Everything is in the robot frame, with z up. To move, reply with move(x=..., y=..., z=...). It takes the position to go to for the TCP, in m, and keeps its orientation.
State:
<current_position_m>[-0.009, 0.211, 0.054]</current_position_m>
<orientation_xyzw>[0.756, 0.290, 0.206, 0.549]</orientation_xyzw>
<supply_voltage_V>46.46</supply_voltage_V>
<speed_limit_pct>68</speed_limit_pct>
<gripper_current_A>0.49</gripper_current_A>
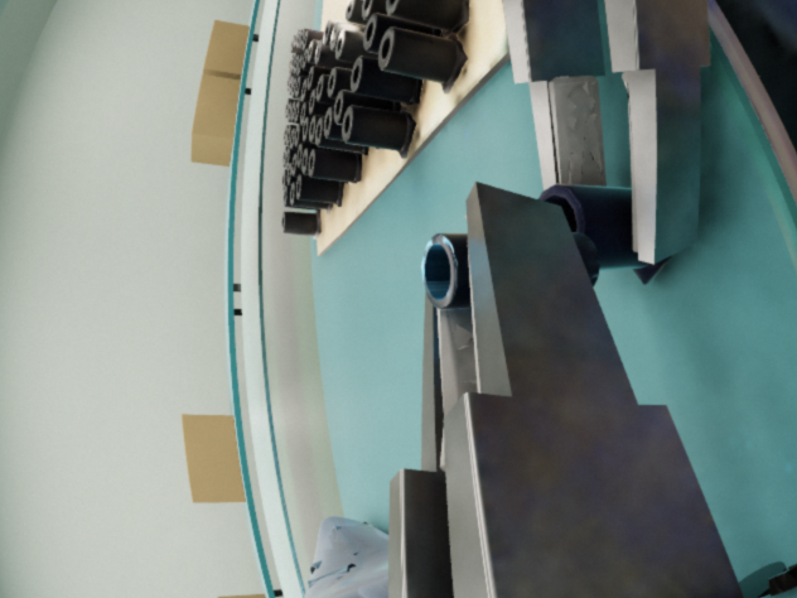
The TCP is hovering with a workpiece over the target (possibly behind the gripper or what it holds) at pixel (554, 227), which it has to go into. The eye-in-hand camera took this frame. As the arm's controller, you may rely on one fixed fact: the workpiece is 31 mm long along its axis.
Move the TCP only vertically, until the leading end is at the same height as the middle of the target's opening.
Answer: move(x=-0.009, y=0.211, z=0.053)
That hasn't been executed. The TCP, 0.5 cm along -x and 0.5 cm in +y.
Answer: move(x=-0.014, y=0.216, z=0.054)
